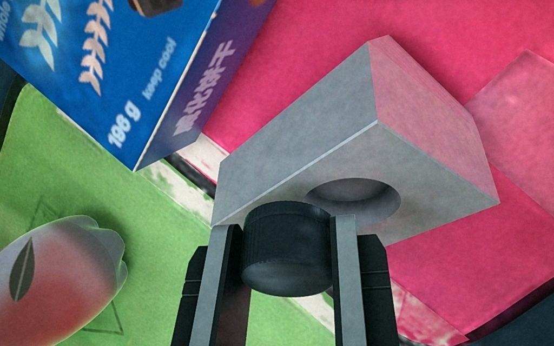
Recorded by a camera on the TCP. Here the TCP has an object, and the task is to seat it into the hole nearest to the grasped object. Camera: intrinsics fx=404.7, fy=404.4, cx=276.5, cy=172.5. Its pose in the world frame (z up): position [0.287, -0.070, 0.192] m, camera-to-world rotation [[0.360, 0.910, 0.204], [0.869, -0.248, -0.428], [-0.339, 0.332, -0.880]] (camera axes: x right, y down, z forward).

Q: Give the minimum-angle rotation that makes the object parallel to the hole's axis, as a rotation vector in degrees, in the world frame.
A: [1, 3, -1]

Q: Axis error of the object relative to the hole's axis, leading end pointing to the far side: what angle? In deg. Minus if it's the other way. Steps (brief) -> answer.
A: If it were straight, the object would be seen about 63° from end-on
It's seen about 60° from end-on
Its back end leans 63 - 60 = 3° to the near side, so its leading end points to the far side
Answer: 3

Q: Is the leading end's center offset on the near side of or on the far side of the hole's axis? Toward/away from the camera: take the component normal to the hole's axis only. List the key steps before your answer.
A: Leading end at (290, 224), hole at (350, 205)
Gap along the axis ≈ 10.9 mm
Pushed straight in, it lands at (291, 194)
Its miss has a component of 11.6 px to the near side
Scale that way ≈ 1.57 px/mm
Offset = 11.6 / 1.57 = 7.4 mm
Answer: Near side

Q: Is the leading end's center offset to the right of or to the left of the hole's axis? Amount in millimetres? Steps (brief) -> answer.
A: Leading end at (290, 224), hole at (350, 205)
Gap along the axis ≈ 10.9 mm
Pushed straight in, it lands at (291, 194)
Its miss has a component of 59.5 px left
Scale that way ≈ 3.08 px/mm
Offset = 59.5 / 3.08 = 19.3 mm
Answer: Left, 19.3 mm
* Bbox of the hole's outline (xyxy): [302, 178, 400, 227]
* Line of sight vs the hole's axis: 60 degrees
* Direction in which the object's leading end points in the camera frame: [0.05, -0.79, 0.61]
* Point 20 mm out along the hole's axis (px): (354, 262)
